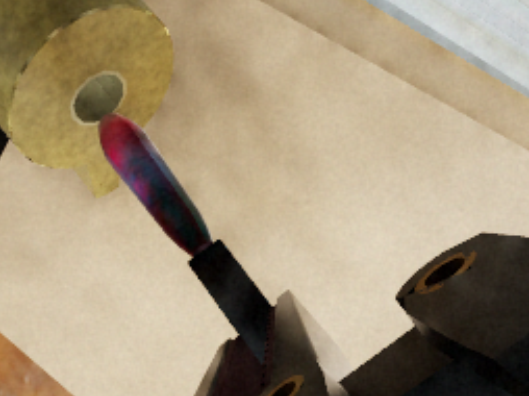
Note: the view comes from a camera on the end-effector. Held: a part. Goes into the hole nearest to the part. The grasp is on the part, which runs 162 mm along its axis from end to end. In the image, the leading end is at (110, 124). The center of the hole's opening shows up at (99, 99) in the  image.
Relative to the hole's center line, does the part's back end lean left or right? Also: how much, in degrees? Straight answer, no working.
left, 2°

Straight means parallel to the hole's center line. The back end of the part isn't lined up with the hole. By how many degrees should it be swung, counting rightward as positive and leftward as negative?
+2°

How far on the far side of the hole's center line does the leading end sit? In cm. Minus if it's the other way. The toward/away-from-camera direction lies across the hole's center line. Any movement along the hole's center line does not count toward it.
0.2

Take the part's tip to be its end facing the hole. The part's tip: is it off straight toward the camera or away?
Away, by 10°.

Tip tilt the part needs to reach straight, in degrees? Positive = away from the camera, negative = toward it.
-10°

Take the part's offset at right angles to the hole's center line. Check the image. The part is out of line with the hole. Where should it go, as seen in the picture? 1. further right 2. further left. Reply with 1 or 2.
1

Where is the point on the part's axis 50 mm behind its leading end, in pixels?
(185, 225)

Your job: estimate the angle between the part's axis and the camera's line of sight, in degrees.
47°

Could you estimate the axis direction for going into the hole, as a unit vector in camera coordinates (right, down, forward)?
[-0.62, -0.78, 0.13]

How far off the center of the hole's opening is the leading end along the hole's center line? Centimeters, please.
0.9 cm

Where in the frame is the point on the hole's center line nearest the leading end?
(113, 117)

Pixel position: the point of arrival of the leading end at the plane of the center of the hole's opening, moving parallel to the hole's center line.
(96, 107)

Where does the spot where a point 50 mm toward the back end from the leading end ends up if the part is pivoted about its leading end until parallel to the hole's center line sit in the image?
(196, 231)
